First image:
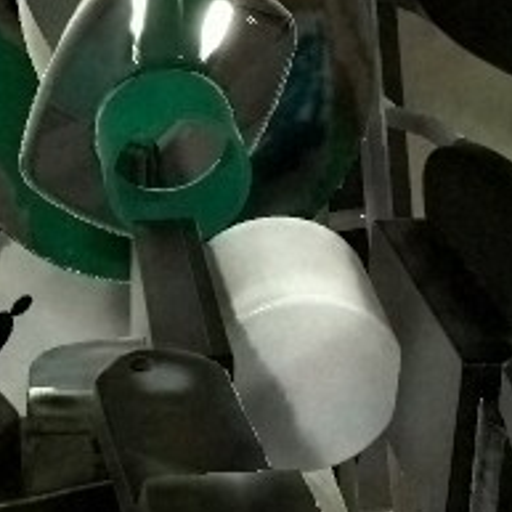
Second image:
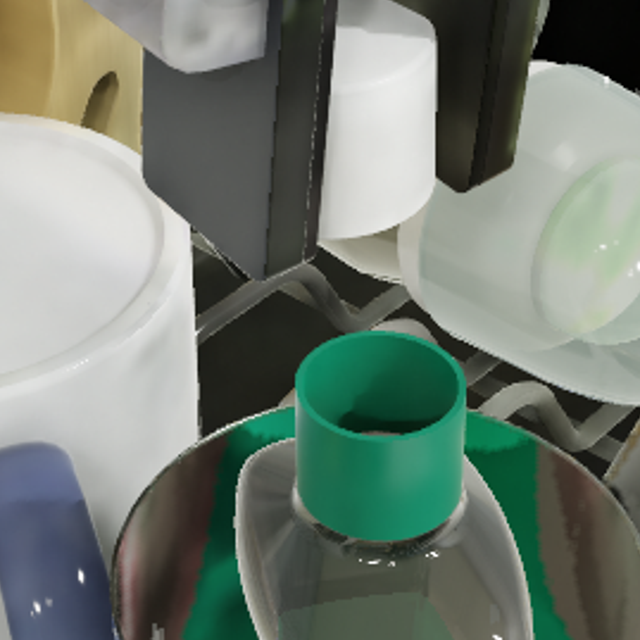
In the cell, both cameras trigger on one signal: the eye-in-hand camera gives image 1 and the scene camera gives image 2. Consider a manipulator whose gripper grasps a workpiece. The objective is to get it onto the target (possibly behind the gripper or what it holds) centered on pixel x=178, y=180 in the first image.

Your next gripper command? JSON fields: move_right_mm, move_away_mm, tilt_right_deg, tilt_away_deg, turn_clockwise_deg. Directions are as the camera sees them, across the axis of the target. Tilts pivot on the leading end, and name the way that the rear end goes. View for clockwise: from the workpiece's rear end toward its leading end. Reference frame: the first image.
{"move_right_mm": -6.5, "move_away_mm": -3.5, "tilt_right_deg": 0, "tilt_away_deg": -1, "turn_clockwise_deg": 0}
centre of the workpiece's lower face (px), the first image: (270, 303)
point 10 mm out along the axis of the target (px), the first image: (187, 212)
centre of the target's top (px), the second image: (380, 383)
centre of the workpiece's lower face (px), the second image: (325, 178)
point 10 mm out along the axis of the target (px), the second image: (381, 316)
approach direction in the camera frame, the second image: [0.05, 0.84, 0.54]
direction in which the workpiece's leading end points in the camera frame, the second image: [0.06, 0.84, 0.53]
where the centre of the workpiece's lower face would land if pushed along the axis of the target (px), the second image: (325, 403)
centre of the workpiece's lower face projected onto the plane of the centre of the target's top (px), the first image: (231, 188)
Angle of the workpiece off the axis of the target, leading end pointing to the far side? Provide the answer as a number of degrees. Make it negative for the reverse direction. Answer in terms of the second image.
-1
